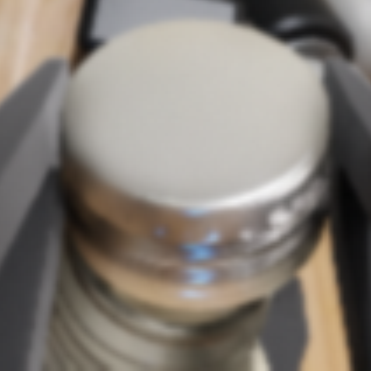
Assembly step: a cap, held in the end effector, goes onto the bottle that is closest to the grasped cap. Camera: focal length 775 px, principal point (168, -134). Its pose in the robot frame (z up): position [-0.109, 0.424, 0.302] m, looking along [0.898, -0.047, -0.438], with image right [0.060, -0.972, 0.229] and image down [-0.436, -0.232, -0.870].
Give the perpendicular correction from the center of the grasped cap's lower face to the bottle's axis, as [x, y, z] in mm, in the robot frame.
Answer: [0.5, 0.7, 0.0]
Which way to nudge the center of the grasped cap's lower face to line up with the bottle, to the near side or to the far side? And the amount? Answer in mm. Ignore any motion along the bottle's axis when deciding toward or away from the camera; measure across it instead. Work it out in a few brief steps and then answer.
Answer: Bottom at (195, 186), bottle at (174, 228)
Gap along the axis ≈ 10.2 mm
Pushed straight on, it lands at (178, 232)
Its miss has a component of 1.7 px to the near side
Scale that way ≈ 5.42 px/mm
Offset = 1.7 / 5.42 = 0.3 mm
Answer: far side, 0.3 mm
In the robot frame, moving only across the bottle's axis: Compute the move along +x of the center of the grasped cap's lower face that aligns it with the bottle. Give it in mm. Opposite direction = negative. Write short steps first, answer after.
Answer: Move right ≈ -0.8 mm, along [-0.23, -0.97, 0.00]
Move to the far side ≈ 0.3 mm, along [0.97, -0.23, 0.00]
x: -0.8 × -0.23 + 0.3 × 0.97 = 0.5 mm
Answer: 0.5
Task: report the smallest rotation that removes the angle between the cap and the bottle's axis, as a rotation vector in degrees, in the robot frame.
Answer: [14, 0, 0]
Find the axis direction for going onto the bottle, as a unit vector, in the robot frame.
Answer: [0.00, 0.00, -1.00]
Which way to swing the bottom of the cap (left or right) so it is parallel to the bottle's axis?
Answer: left
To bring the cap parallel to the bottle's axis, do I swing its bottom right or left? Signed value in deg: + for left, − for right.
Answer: 14
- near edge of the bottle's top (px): (140, 325)
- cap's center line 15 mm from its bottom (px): (195, 108)
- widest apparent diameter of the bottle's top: 222 px
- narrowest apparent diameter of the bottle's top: 180 px
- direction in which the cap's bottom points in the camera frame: [0.01, 0.90, 0.43]
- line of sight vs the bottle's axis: 40°
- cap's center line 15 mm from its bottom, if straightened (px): (221, 112)
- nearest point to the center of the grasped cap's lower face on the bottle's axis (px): (190, 182)
